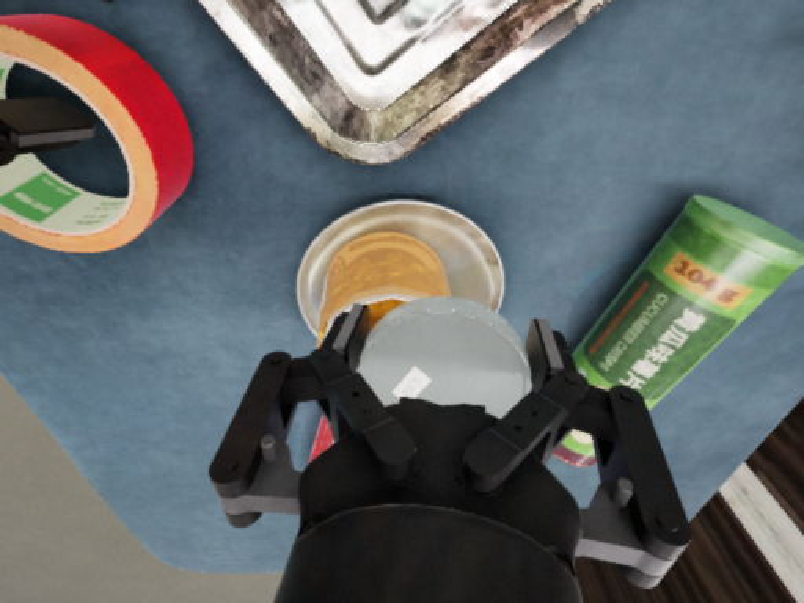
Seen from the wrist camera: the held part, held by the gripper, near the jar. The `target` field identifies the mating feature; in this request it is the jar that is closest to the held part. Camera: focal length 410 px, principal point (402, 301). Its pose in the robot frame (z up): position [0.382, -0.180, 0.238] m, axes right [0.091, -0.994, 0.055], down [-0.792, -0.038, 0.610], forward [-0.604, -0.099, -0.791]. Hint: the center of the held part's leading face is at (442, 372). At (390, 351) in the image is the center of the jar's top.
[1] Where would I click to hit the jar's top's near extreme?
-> (381, 297)
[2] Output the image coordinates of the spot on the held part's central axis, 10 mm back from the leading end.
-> (442, 383)
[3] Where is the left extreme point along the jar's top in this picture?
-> (322, 358)
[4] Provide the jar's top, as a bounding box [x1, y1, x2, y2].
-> [322, 298, 457, 395]
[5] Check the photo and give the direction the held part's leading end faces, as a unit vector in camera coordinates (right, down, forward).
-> [0.12, -0.40, 0.91]
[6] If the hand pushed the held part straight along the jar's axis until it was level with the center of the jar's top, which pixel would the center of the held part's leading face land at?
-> (436, 338)
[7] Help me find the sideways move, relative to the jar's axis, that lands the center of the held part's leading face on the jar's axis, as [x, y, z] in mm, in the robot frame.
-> [-10.6, 25.3, 0.0]
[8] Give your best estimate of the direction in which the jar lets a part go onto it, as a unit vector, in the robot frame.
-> [0.00, 0.00, -1.00]
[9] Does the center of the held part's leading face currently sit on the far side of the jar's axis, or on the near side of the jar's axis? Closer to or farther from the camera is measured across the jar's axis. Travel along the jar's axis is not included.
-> Near side
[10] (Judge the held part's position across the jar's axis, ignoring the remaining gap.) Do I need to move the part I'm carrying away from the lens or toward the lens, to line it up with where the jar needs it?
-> I need to move it away from the lens.
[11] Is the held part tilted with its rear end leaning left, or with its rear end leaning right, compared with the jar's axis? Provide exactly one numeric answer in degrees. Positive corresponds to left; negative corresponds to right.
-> 9
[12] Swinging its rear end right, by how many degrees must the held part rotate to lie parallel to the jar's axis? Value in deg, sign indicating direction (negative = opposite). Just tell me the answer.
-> 9
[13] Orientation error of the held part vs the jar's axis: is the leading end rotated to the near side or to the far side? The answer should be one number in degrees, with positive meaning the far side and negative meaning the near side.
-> 15
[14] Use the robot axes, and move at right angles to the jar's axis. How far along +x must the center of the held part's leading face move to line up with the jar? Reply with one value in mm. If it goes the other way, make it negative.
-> -10.6
